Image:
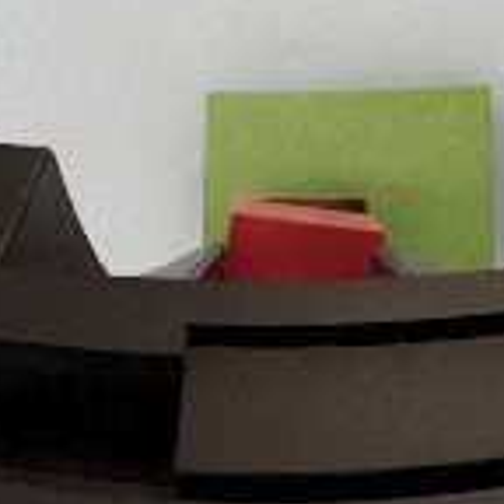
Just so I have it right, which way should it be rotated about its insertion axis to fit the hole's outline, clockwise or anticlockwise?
Anticlockwise
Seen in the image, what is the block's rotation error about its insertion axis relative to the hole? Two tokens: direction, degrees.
clockwise 8.1
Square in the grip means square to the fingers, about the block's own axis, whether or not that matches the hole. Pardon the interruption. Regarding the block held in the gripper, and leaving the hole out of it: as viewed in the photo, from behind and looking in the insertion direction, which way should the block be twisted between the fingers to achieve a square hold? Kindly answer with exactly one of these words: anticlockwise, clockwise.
anticlockwise
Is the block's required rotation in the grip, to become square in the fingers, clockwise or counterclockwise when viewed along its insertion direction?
Counterclockwise
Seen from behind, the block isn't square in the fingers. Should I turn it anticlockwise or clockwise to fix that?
anticlockwise
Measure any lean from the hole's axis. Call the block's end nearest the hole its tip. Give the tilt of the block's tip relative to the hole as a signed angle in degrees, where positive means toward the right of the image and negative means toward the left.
-8.2°
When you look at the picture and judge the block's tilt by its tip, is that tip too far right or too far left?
The tip is too far left.
